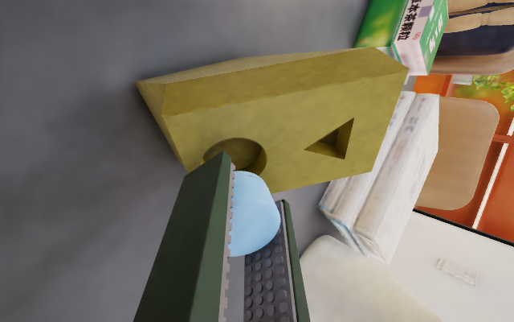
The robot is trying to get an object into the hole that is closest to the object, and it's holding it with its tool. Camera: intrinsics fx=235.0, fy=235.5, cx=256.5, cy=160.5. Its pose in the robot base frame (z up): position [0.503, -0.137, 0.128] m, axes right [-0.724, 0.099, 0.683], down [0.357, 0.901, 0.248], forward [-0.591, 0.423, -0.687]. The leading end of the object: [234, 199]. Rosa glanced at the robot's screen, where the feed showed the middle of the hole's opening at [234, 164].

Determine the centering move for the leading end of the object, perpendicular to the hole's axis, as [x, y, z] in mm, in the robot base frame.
[-1.4, -5.1, 3.1]

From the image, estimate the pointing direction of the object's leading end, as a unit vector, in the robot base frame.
[-0.47, -0.15, -0.87]

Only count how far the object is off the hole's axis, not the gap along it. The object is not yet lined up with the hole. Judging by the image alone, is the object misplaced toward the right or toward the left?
Toward the left

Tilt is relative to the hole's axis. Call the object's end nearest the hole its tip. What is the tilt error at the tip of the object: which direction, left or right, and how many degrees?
Left, 5°

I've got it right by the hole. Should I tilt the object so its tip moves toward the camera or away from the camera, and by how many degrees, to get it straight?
Tip toward the camera, 11°

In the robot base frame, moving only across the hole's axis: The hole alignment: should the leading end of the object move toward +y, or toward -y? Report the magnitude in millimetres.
-y, 5.1 mm

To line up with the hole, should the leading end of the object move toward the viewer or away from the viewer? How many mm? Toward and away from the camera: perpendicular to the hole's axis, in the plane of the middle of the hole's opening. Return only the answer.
Toward, 5.4 mm

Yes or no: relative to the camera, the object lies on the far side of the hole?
Yes

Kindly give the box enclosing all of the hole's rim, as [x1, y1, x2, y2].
[200, 137, 267, 186]

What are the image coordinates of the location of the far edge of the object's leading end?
[239, 223]

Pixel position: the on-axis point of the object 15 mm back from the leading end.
[241, 224]

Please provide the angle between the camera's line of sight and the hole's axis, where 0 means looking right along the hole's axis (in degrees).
45°

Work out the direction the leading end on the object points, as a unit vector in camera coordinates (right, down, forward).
[-0.27, -0.52, 0.81]

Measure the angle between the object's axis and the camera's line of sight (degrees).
42°

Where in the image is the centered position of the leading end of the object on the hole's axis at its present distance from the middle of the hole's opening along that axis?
[239, 190]

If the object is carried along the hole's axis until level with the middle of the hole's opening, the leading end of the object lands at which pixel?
[230, 172]
